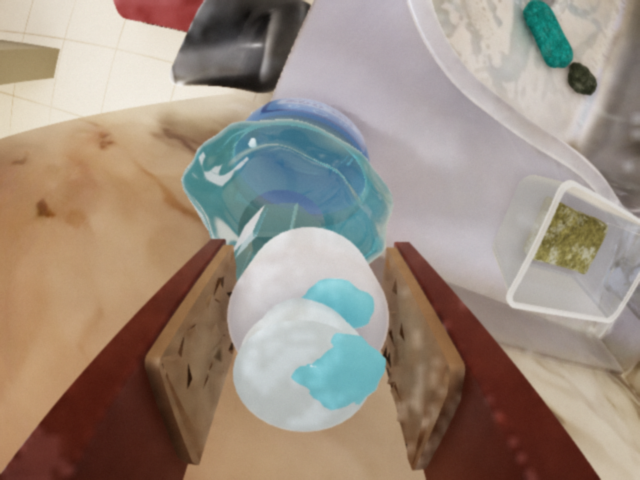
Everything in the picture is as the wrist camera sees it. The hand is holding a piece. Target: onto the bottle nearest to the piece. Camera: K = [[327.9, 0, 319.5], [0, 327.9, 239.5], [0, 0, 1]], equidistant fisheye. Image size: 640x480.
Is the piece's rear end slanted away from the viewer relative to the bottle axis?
No
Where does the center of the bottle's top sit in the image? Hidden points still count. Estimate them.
(275, 272)
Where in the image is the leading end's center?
(309, 290)
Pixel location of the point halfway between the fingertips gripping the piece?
(309, 291)
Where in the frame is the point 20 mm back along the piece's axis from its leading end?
(307, 325)
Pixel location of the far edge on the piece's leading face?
(300, 345)
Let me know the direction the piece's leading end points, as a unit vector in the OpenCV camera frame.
[-0.02, -0.18, 0.98]
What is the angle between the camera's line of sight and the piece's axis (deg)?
19
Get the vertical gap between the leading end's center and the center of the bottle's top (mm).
7.0
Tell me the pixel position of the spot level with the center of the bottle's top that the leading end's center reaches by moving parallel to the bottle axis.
(310, 274)
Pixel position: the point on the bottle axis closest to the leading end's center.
(272, 288)
